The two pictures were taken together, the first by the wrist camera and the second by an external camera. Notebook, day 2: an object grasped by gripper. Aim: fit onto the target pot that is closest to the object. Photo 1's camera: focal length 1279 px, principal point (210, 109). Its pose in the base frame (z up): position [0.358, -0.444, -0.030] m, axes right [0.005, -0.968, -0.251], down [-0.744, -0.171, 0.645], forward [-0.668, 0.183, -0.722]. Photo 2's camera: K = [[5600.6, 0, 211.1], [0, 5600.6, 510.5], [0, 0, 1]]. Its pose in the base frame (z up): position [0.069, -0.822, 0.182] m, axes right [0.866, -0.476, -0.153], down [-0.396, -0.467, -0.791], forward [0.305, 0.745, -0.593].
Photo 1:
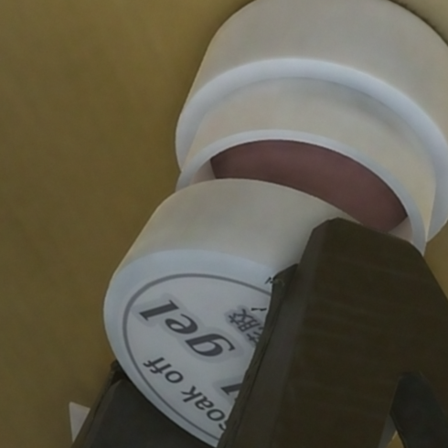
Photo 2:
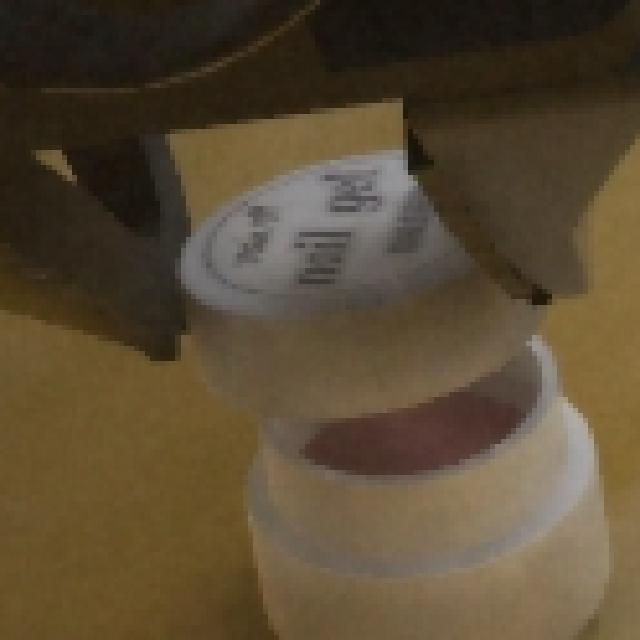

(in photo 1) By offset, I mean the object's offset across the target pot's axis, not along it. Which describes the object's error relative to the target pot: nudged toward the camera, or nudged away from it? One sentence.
It's nudged away from the camera.
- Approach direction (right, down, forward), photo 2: [0.15, 0.79, 0.59]
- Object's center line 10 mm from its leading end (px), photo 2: (352, 239)
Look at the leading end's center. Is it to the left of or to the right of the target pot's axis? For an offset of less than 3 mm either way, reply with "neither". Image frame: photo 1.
neither
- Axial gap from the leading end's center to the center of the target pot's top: 8.3 mm
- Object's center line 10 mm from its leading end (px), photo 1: (248, 362)
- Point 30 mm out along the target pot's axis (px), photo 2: (363, 130)
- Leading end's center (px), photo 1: (282, 295)
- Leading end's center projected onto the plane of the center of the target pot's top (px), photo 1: (298, 240)
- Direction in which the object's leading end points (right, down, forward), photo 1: [0.40, -0.60, 0.69]
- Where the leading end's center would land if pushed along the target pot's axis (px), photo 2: (385, 404)
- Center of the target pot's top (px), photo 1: (297, 225)
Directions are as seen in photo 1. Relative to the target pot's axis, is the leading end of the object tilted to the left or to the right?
Right
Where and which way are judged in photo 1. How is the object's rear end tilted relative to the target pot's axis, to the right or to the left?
Left
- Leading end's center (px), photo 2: (373, 333)
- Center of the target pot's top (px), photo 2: (406, 392)
